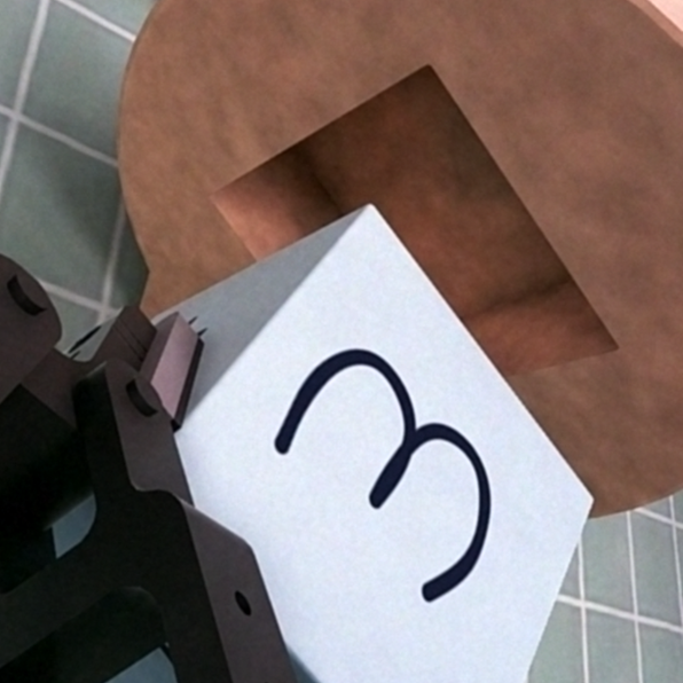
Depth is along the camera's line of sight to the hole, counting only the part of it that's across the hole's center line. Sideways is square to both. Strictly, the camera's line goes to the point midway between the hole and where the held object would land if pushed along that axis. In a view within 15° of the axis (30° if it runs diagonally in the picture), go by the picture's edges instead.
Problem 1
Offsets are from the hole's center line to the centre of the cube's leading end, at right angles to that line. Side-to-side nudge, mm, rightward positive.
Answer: -9.2 mm

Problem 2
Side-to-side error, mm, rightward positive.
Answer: 9.2 mm

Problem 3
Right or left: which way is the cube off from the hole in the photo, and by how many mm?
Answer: Right, 9.2 mm

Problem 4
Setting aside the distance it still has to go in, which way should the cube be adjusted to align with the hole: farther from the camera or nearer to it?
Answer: Nearer

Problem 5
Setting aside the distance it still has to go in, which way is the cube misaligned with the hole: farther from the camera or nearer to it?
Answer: Farther

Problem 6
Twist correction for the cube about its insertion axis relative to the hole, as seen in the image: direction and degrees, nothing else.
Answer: clockwise 1.7°
